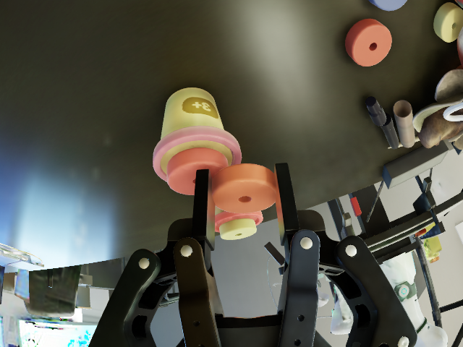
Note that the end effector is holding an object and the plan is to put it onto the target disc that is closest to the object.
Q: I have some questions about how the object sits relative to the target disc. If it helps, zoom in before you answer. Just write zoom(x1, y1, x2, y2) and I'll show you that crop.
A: zoom(110, 10, 390, 290)
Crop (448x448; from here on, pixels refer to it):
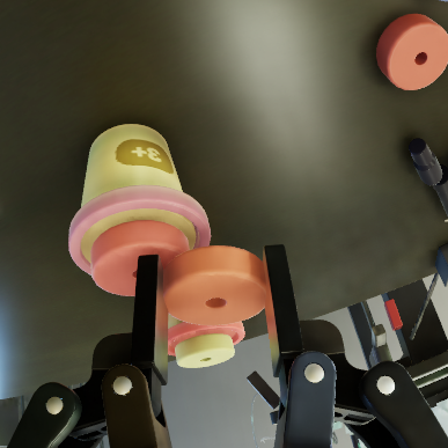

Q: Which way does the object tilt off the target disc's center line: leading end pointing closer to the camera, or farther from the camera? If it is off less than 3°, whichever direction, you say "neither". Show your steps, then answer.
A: If it were straight, the object would be seen about 62° from end-on
It's seen about 57° from end-on
Its tail end leans 62 - 57 = 5° closer to the camera, so its leading end points farther from the camera
Final answer: Farther

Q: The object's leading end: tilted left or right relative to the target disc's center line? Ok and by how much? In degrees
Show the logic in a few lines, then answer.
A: Leading end at [214, 276]
10 mm back along its center line: [215, 301]
If it were straight, that would be at [220, 301]
The difference has a component of 4.4 px left
At about 2.94 px/mm, that's 4.4 / 2.94 = 1.5 mm
Its tail end leans asin(1.5 / 10) = 9° that way, so its leading end points right
Final answer: 9° right

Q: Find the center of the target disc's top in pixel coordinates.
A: [142, 274]

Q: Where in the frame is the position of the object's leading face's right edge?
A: [266, 273]

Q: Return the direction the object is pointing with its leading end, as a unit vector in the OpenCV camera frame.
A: [-0.01, -0.82, 0.58]

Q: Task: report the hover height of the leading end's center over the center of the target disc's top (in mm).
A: 6.0

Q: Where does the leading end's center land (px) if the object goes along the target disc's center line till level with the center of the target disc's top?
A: [211, 261]

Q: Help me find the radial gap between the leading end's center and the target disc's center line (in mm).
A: 25.2
